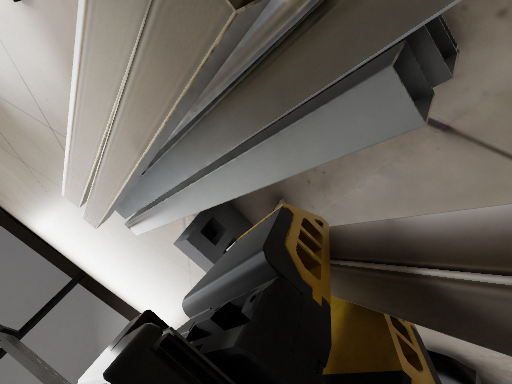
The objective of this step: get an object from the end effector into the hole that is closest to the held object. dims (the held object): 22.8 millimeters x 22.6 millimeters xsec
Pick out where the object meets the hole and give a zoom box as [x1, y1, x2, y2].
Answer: [180, 210, 280, 310]
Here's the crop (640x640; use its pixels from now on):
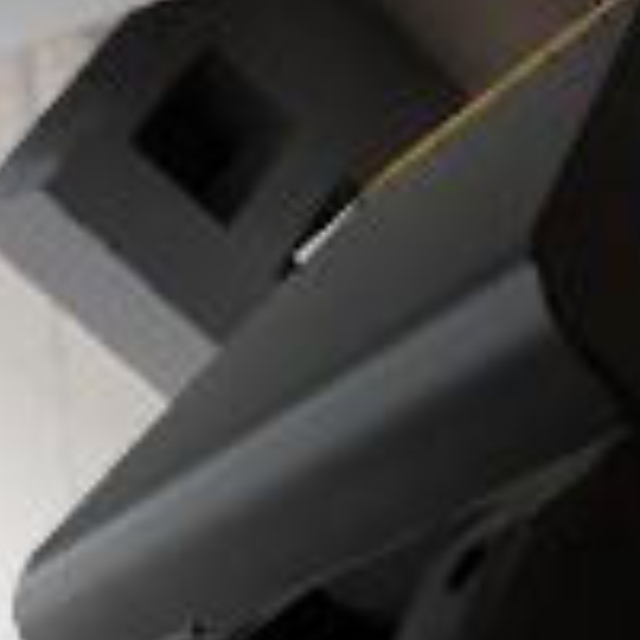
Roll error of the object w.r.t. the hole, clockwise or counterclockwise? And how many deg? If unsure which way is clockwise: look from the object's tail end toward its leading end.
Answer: clockwise, 10 degrees
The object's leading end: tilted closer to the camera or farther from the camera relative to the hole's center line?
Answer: farther
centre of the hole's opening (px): [356, 264]
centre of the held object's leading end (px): [377, 262]
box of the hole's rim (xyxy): [274, 171, 433, 359]
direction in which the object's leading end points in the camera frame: [-0.26, 0.18, 0.95]
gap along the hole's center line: 8.3 mm
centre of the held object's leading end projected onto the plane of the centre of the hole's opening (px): [355, 266]
